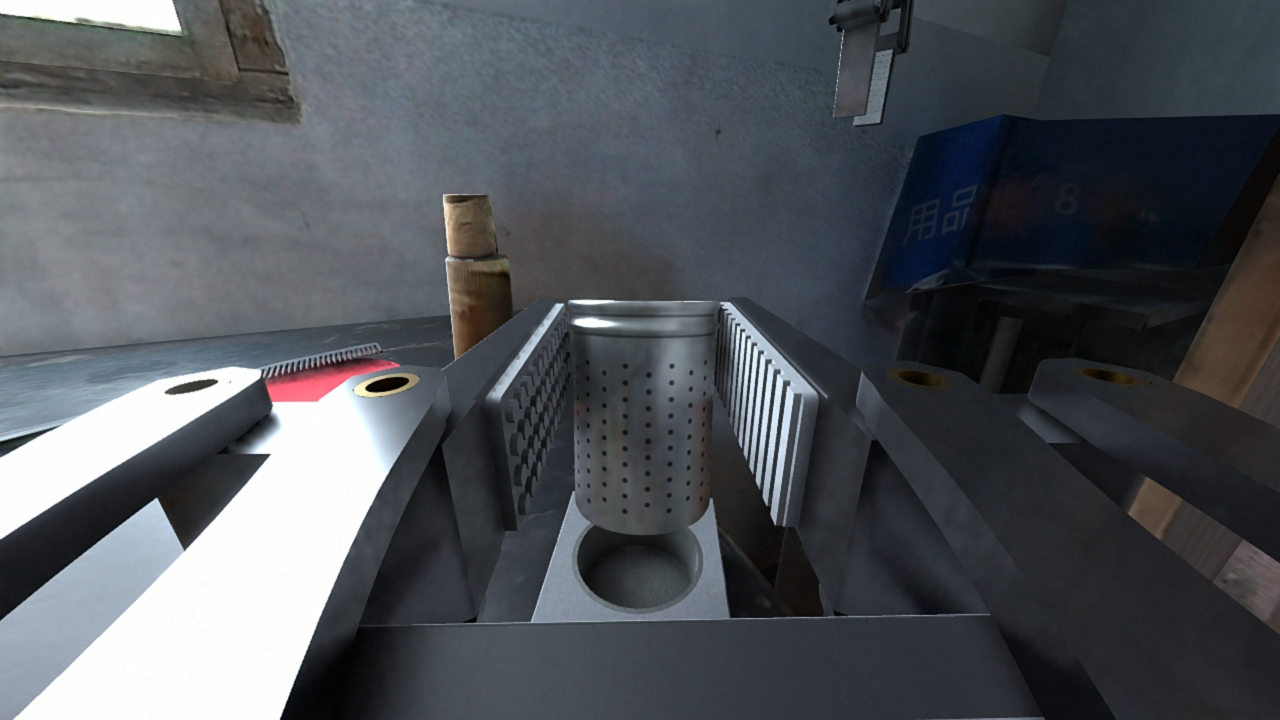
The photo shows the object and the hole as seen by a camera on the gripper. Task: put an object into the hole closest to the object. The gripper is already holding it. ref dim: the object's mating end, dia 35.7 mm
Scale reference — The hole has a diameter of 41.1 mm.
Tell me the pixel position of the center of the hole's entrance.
[637, 552]
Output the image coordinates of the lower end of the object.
[642, 502]
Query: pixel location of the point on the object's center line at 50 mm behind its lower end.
[644, 316]
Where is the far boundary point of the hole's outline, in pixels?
[638, 510]
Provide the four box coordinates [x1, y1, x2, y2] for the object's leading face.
[576, 475, 708, 539]
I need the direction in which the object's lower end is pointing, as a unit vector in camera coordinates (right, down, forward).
[-0.01, 0.99, 0.14]
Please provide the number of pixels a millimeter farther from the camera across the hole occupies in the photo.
2.3
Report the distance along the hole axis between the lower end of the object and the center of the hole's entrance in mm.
37.0 mm
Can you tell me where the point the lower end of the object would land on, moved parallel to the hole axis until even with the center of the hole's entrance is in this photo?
[640, 599]
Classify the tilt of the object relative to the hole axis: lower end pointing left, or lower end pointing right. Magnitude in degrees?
0°
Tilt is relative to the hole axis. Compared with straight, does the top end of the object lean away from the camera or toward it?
away
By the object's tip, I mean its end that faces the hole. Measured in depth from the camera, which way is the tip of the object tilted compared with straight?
Toward the camera
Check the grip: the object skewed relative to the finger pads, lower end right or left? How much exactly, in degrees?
left, 1°
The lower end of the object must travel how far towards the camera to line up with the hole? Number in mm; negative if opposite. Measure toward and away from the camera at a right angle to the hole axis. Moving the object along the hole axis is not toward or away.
-17.6
